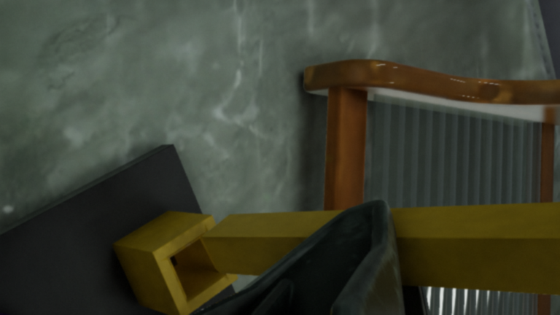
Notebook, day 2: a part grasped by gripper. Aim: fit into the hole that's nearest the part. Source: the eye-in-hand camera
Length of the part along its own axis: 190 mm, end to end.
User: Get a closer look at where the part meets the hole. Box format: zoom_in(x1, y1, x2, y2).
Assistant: zoom_in(140, 115, 340, 315)
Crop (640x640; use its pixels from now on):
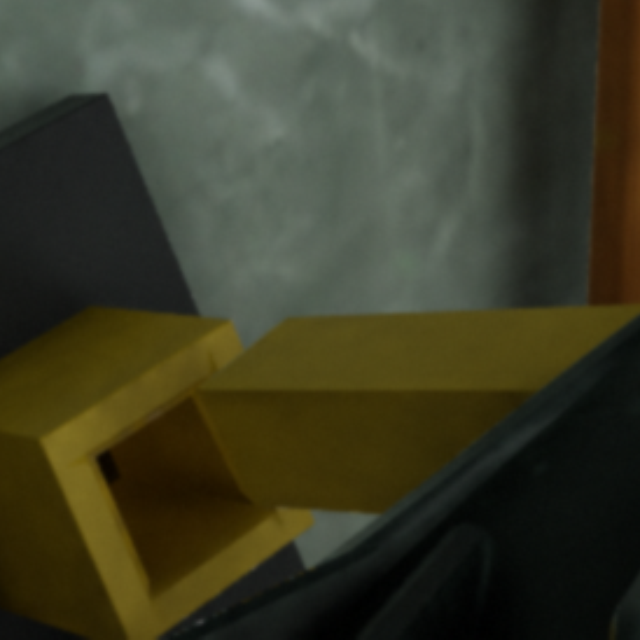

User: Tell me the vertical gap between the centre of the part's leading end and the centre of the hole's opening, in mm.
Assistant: 12 mm

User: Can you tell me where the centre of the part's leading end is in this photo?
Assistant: (255, 410)

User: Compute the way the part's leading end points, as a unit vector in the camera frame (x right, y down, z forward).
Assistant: [-0.69, 0.08, 0.72]

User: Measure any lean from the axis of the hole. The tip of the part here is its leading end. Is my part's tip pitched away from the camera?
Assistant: No.

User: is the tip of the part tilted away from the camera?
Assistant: no

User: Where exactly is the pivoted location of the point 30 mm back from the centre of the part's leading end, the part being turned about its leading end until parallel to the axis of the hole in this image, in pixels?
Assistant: (439, 439)

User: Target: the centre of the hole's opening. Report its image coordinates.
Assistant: (184, 483)

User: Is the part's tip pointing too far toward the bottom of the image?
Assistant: Yes

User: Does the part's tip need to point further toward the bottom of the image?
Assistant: No

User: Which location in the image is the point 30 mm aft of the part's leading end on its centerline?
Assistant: (457, 413)

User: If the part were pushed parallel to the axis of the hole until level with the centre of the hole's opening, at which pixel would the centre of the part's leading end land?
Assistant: (191, 400)

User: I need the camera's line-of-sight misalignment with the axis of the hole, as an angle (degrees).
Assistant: 33°

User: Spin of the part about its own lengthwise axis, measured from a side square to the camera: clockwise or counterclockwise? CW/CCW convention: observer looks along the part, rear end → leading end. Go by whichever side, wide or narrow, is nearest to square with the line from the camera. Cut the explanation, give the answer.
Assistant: Counterclockwise

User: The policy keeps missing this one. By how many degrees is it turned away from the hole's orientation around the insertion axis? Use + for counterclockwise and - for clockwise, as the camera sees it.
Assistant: 4°
